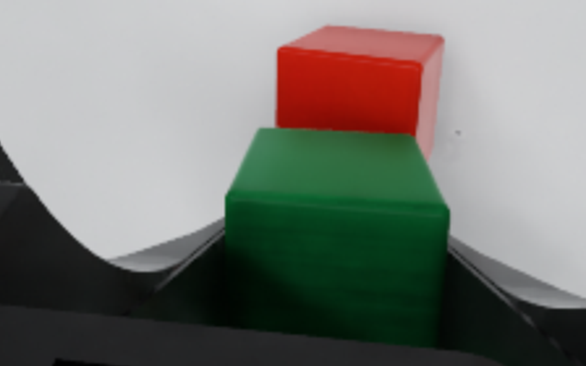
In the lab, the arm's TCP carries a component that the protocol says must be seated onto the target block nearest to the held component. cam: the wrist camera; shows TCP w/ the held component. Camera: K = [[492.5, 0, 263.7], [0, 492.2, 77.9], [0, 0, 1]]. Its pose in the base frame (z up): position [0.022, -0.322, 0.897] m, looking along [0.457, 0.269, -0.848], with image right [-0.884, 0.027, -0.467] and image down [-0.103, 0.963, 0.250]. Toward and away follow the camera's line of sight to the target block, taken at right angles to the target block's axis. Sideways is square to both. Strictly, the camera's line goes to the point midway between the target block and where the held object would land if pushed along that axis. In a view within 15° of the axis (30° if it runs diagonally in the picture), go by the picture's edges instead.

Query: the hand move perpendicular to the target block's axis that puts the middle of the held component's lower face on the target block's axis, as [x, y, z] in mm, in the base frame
[1.8, -21.5, 0.0]
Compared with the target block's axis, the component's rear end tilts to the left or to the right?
Right
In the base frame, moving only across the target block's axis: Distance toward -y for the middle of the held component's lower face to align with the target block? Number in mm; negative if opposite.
21.5
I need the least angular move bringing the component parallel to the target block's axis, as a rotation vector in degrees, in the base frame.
[-4, 20, 0]
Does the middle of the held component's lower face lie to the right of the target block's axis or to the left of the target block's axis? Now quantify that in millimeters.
13.9 mm right
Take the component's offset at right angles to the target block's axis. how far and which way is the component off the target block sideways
13.9 mm right
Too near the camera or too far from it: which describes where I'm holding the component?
Too far from it.
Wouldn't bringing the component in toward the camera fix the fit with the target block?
Yes
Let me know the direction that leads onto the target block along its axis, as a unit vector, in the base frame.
[0.00, 0.00, -1.00]
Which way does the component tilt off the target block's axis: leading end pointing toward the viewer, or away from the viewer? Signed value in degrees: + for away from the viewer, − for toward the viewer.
15
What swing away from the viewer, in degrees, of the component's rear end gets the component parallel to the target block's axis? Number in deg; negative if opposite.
15
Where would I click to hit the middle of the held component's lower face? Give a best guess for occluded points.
(331, 201)
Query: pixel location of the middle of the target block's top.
(339, 126)
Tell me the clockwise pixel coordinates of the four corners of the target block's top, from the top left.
(274, 47), (420, 64), (407, 210), (273, 176)
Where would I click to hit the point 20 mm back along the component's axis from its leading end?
(331, 232)
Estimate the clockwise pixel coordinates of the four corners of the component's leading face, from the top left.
(256, 125), (415, 133), (404, 275), (256, 262)
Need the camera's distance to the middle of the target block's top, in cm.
16.8 cm
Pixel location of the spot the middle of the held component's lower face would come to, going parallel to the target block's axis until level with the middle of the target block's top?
(343, 185)
